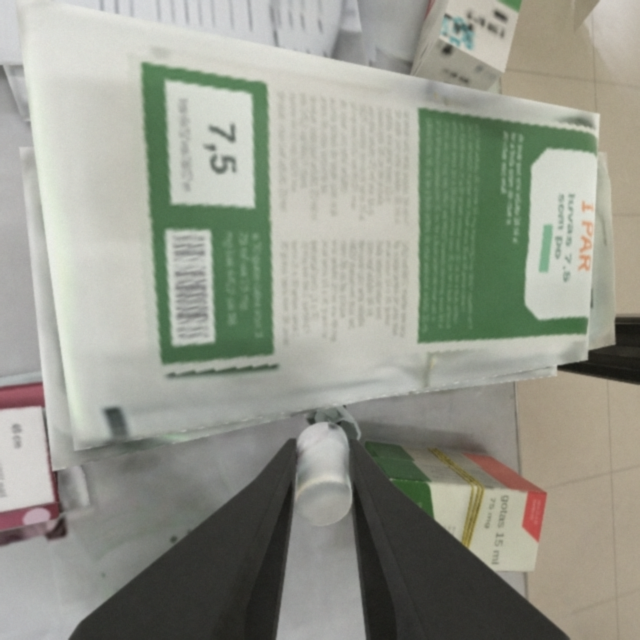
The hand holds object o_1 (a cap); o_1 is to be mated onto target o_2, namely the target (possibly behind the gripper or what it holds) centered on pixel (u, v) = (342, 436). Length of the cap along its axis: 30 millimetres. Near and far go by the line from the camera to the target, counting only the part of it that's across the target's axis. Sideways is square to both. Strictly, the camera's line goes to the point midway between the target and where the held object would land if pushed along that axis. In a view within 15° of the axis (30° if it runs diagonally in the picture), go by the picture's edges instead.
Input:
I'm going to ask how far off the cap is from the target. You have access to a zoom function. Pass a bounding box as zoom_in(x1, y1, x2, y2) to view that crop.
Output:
zoom_in(240, 390, 380, 530)
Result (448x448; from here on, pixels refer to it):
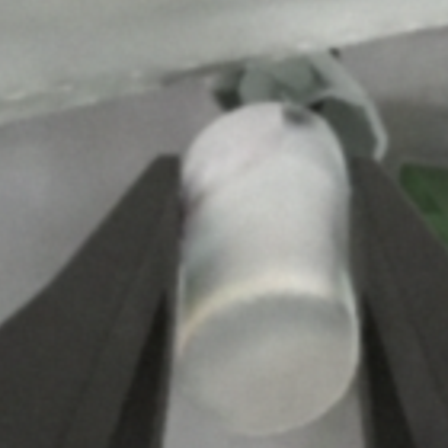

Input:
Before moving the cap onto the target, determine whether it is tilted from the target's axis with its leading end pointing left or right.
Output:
Right

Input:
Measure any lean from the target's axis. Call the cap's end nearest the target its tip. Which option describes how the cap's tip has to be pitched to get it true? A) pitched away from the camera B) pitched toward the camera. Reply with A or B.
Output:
A

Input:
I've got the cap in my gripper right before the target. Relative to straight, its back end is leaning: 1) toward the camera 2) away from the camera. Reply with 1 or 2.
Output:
2

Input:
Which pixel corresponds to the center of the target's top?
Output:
(329, 147)

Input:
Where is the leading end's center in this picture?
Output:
(262, 169)

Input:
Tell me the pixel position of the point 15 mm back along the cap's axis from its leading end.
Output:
(264, 254)

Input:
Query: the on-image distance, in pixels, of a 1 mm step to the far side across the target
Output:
6.8

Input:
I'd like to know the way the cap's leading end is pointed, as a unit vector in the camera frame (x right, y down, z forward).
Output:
[-0.01, -0.19, 0.98]

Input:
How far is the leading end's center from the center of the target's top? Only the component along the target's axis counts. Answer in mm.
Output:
3.9 mm

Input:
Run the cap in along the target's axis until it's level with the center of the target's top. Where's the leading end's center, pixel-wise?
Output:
(256, 156)
